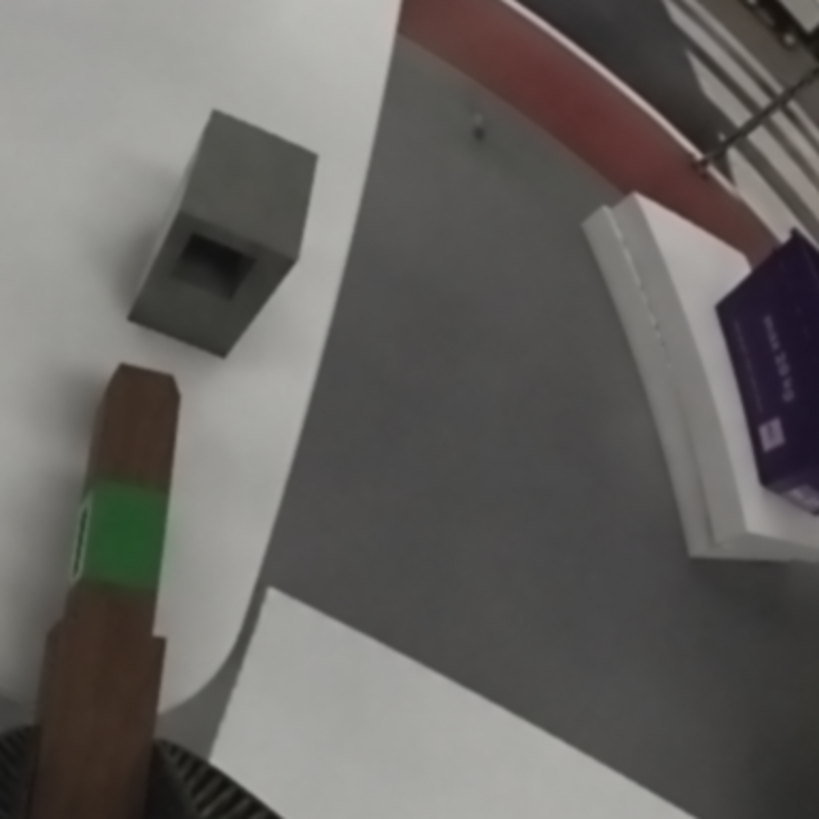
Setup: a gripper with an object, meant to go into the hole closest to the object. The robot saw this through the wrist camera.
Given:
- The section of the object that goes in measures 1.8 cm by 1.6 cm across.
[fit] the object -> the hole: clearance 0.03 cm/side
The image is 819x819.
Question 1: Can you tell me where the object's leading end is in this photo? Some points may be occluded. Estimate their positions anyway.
(139, 382)

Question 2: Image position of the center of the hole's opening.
(212, 267)

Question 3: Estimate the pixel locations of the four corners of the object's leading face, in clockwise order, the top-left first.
(118, 360), (176, 373), (158, 403), (104, 391)

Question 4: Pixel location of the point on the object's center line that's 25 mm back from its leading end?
(126, 479)

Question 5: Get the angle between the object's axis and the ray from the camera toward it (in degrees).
59.7

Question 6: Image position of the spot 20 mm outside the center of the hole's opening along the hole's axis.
(194, 327)

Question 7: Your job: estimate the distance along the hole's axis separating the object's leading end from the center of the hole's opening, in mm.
34

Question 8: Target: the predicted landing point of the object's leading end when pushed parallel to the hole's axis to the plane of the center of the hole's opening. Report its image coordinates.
(173, 276)

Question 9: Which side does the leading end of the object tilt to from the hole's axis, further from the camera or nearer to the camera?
Nearer

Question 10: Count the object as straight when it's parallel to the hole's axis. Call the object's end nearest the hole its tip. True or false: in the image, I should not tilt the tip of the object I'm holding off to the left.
True

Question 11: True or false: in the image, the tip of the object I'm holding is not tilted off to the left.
False

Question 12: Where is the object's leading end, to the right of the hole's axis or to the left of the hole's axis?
Left

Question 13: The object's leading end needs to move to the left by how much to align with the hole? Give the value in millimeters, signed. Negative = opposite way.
-9

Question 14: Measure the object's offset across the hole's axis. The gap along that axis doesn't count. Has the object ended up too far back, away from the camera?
Yes
